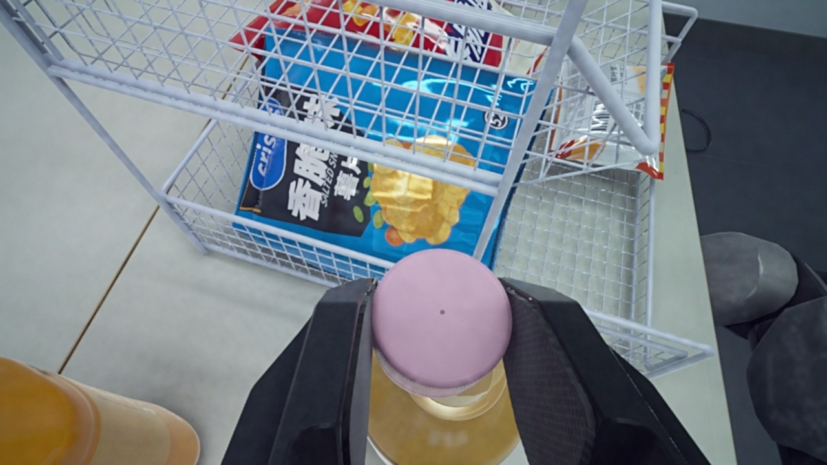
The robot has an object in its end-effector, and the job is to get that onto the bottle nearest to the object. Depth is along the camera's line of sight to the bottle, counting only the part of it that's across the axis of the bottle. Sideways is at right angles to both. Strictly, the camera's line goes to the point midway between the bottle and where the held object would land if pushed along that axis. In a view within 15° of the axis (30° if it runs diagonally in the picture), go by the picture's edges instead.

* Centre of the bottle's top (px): (462, 346)
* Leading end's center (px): (434, 332)
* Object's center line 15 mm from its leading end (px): (440, 316)
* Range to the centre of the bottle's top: 11.3 cm
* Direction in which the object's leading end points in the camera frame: [-0.05, 0.44, 0.90]
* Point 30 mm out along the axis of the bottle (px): (484, 306)
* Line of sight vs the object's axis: 14 degrees
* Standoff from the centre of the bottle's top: 9.0 mm
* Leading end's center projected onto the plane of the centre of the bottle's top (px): (431, 342)
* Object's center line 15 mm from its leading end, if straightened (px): (440, 311)

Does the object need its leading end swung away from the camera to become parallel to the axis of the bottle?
No

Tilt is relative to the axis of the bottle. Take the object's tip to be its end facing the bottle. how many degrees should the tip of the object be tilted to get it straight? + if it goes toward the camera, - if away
+3°

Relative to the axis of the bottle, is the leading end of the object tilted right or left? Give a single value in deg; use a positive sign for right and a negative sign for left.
-2

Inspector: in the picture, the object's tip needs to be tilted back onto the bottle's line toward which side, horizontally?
Right

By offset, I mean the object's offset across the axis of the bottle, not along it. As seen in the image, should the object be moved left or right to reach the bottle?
Right

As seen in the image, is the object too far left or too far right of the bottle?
Too far left
